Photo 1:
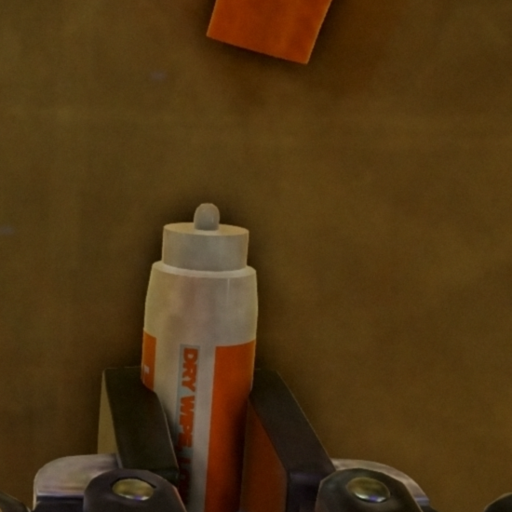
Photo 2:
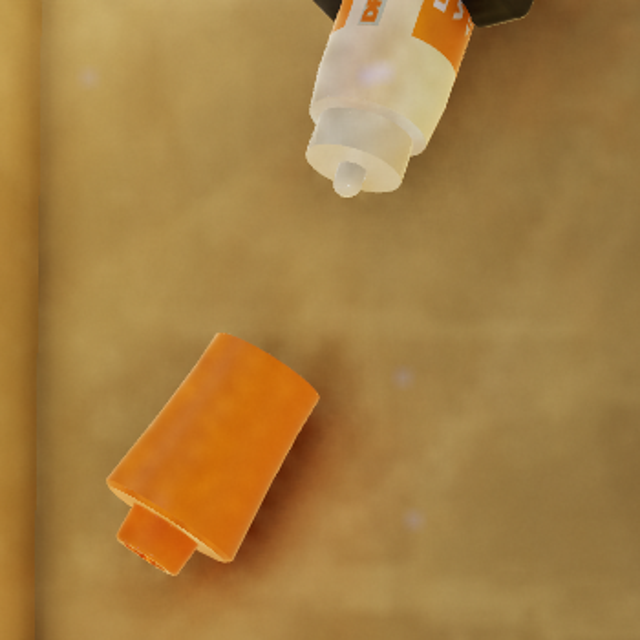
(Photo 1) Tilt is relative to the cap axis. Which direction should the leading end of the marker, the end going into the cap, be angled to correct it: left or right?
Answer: right
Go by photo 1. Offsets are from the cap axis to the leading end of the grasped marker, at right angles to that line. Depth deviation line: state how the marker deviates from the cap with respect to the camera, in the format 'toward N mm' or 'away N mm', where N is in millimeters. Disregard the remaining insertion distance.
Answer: toward 6 mm
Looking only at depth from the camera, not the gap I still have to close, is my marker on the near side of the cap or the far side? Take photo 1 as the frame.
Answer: It's on the near side.
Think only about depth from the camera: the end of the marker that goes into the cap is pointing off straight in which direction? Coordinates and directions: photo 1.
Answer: Away from the camera
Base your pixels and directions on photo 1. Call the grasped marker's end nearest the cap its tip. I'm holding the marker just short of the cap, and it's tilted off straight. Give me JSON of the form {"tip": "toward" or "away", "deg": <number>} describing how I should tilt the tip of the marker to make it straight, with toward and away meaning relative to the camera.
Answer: {"tip": "toward", "deg": 3}
